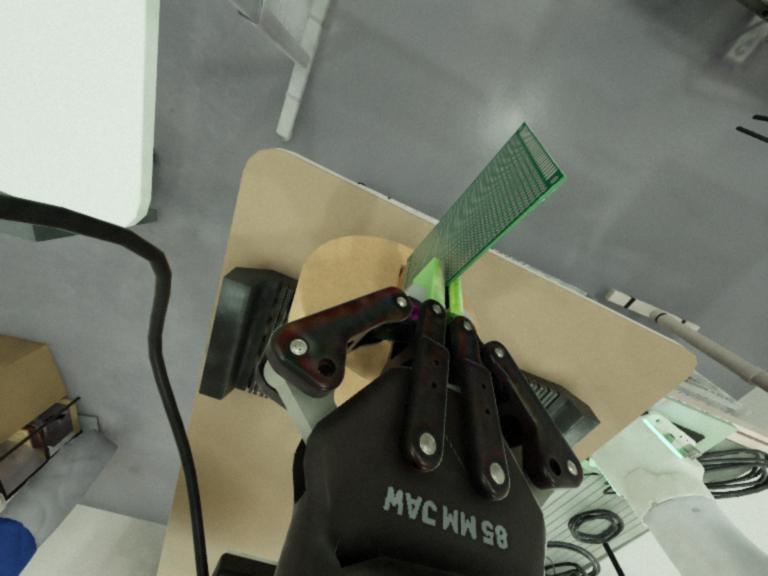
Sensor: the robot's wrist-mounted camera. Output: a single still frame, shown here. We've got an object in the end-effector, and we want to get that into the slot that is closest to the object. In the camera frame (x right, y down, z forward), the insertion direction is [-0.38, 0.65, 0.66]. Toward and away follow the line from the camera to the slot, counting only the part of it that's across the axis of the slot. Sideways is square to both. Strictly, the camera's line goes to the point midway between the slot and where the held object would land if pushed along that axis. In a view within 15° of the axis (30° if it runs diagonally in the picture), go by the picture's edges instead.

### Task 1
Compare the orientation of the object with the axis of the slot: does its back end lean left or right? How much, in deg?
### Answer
Right, 8°
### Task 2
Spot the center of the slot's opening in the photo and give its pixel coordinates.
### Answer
[397, 298]
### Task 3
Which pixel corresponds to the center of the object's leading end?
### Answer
[401, 291]
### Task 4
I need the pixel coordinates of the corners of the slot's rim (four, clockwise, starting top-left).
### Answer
[401, 263], [406, 266], [393, 344], [386, 341]
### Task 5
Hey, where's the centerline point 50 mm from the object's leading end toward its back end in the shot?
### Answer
[444, 245]
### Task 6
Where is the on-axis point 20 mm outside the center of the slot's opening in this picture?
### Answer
[409, 280]
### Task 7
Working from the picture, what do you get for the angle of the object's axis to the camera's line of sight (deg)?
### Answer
51°
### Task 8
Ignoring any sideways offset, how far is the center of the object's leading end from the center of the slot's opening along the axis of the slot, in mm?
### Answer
5.3 mm
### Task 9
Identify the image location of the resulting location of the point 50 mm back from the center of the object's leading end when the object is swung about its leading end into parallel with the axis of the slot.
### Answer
[436, 239]
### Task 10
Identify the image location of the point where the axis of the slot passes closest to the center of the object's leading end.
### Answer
[400, 293]
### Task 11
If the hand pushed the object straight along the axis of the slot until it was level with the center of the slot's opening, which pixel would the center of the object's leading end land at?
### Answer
[398, 296]
